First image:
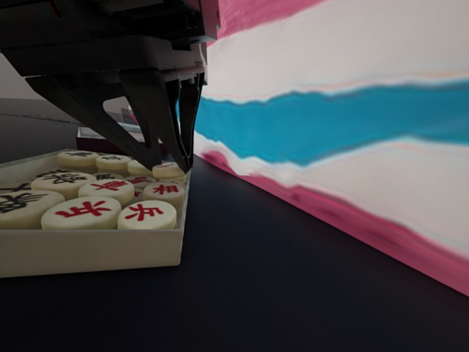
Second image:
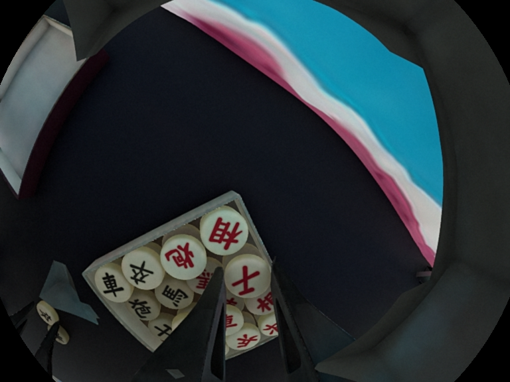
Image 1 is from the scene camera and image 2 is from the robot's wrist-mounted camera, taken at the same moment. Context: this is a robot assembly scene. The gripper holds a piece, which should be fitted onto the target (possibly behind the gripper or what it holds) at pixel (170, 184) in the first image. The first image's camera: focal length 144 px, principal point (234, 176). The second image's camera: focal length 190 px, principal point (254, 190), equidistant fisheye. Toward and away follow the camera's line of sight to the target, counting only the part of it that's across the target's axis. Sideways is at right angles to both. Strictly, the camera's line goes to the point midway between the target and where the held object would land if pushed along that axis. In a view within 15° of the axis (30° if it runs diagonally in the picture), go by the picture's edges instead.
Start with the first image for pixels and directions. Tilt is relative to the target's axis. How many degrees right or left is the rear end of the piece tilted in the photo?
9° left.
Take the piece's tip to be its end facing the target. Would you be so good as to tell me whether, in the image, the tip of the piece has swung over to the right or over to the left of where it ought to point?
It has swung 9° over to the right.
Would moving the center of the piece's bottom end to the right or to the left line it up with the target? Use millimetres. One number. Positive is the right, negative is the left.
0.6
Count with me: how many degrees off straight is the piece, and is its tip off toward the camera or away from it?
9 degrees, toward the camera.
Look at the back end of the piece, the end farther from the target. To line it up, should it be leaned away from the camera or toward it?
Toward it
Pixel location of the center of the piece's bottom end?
(170, 175)
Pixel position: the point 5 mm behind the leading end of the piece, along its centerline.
(169, 170)
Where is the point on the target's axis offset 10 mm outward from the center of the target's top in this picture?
(171, 174)
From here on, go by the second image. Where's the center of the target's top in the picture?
(244, 265)
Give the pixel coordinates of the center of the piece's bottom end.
(247, 273)
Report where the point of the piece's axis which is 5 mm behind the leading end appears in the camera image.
(247, 276)
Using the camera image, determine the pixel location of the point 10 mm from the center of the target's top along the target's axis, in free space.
(248, 273)
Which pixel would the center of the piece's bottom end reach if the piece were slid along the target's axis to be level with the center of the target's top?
(244, 266)
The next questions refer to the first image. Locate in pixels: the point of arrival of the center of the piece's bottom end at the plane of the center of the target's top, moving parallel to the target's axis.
(169, 184)
